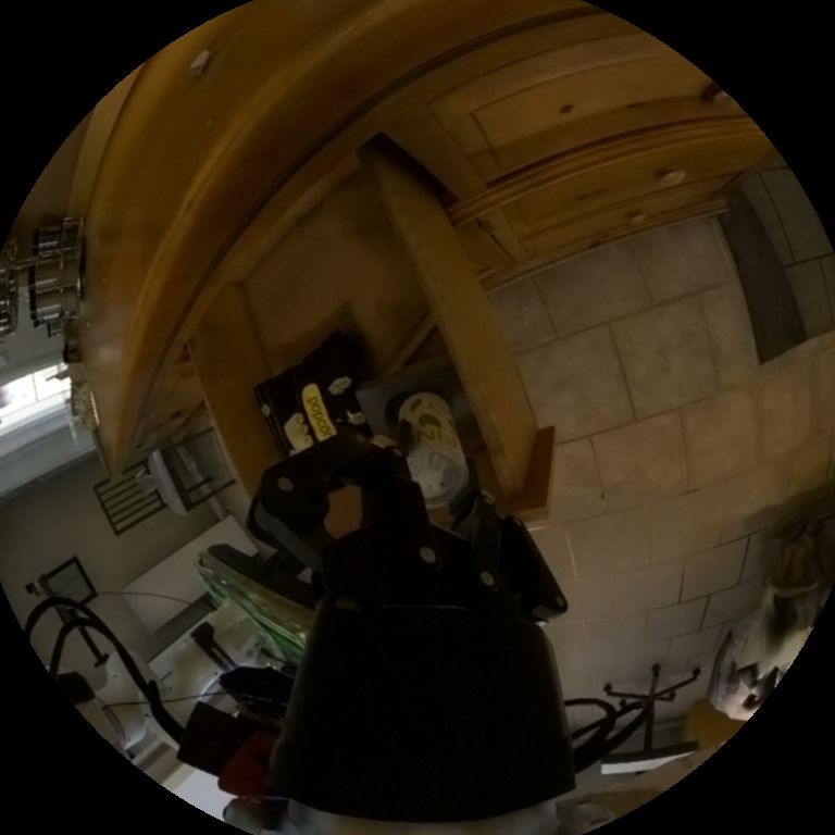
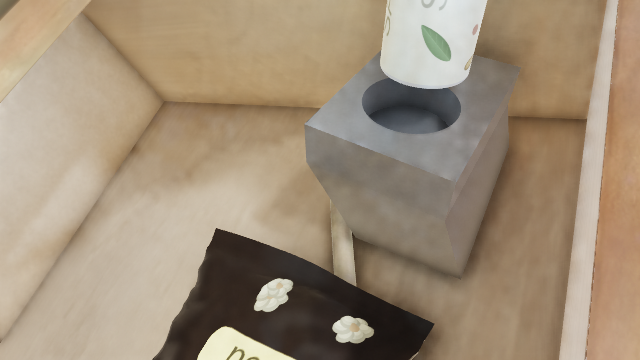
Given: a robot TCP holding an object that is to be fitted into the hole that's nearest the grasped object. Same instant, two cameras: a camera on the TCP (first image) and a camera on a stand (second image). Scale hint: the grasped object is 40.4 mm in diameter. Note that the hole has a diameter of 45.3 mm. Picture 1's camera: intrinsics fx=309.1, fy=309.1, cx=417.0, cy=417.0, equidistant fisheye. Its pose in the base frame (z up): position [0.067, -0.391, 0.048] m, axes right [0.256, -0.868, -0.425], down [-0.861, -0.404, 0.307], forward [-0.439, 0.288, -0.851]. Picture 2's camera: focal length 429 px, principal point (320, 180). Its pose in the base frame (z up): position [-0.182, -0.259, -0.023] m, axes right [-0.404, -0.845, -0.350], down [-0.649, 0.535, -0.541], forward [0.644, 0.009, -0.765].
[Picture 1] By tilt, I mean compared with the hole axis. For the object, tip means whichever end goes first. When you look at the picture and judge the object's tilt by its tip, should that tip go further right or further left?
The tip should go further right.

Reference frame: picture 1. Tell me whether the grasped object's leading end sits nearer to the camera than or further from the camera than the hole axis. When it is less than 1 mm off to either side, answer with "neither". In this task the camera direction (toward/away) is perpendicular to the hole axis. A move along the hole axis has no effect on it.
Nearer

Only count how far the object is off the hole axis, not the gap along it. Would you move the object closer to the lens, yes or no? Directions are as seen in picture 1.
No

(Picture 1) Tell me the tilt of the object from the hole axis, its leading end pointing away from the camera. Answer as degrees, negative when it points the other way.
+5

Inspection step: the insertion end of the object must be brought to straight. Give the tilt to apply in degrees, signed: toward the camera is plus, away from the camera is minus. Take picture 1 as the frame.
5°

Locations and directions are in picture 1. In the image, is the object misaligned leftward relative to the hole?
No

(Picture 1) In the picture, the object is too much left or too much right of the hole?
Too much right
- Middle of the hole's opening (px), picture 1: (410, 416)
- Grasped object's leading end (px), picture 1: (424, 415)
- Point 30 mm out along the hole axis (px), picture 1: (406, 433)
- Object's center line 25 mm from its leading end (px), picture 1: (426, 428)
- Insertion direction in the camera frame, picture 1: [0.08, -0.43, 0.90]
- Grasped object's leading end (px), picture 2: (423, 70)
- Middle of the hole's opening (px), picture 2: (410, 102)
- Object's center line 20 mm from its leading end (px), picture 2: (430, 27)
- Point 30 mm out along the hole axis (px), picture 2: (420, 42)
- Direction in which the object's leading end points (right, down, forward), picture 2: [-0.02, 0.77, 0.63]
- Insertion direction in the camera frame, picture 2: [0.02, 0.70, 0.72]
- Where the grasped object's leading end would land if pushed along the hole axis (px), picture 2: (419, 87)
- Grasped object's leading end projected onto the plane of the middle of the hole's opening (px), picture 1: (425, 410)

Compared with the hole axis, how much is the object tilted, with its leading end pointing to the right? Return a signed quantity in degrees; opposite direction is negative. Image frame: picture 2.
0
